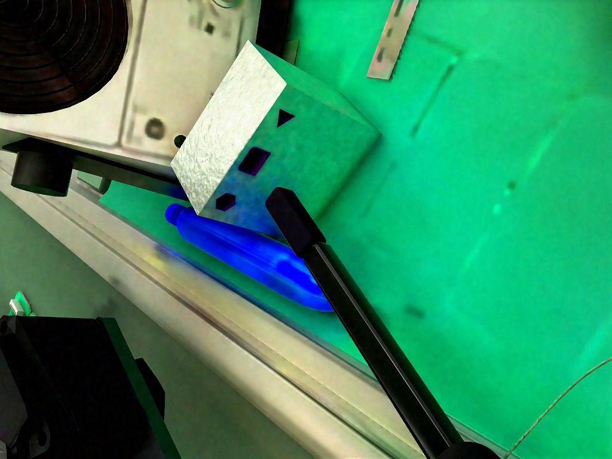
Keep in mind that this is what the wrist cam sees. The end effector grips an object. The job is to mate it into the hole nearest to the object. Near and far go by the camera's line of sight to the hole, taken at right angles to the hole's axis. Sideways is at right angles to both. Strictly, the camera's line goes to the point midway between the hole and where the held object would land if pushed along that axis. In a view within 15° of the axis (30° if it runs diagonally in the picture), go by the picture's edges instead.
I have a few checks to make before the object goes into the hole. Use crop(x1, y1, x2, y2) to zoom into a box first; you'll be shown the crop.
crop(180, 100, 330, 250)
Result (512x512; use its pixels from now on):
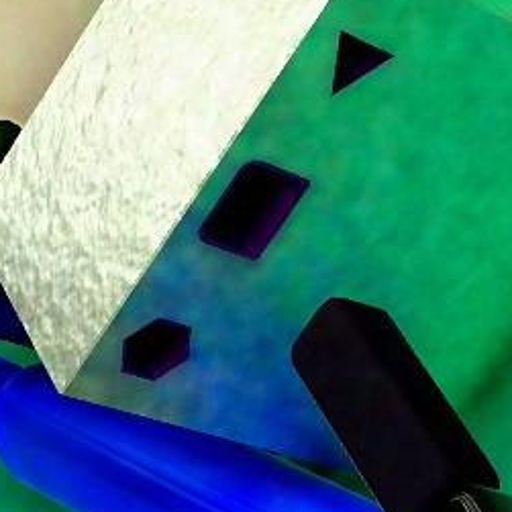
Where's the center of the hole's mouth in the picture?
x=252, y=209
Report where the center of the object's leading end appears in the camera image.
x=329, y=326
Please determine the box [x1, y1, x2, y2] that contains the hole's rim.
[198, 161, 306, 256]
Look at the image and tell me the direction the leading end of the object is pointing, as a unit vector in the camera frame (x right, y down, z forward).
[-0.44, -0.67, 0.59]
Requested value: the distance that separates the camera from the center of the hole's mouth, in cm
29.6 cm
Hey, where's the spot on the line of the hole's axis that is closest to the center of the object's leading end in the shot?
x=338, y=334
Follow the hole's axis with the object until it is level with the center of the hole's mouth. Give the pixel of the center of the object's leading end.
x=244, y=202
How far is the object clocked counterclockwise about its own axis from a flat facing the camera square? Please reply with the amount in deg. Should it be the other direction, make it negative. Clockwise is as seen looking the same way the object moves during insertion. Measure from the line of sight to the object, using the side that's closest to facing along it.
30
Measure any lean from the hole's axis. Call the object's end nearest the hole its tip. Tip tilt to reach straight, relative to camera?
2° away from the camera.
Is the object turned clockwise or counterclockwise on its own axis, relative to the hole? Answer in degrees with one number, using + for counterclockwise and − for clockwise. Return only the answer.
2
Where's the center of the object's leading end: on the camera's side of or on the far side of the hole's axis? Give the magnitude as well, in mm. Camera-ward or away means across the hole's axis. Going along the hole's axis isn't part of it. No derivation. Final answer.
Camera's side, 2.2 mm
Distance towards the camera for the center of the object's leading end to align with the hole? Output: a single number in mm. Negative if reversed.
-2.2
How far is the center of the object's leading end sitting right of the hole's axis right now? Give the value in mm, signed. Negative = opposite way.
-0.4
